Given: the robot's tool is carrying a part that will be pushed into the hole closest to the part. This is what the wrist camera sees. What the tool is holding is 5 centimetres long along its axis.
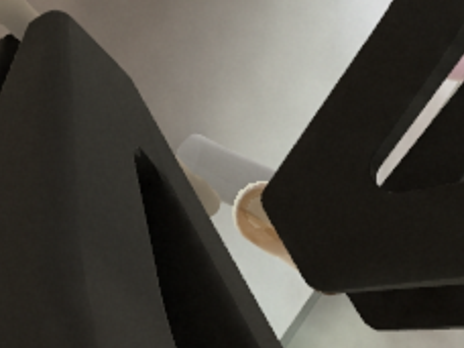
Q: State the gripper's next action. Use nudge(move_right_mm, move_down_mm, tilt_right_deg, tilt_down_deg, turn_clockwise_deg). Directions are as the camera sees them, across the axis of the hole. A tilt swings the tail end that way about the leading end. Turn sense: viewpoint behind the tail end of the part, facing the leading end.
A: nudge(4.5, -0.8, -1, 8, 0)
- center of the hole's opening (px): (262, 212)
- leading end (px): (207, 204)
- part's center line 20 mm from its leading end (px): (136, 135)
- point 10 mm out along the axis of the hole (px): (237, 192)
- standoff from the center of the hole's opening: 10.0 mm
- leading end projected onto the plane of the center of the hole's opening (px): (234, 223)
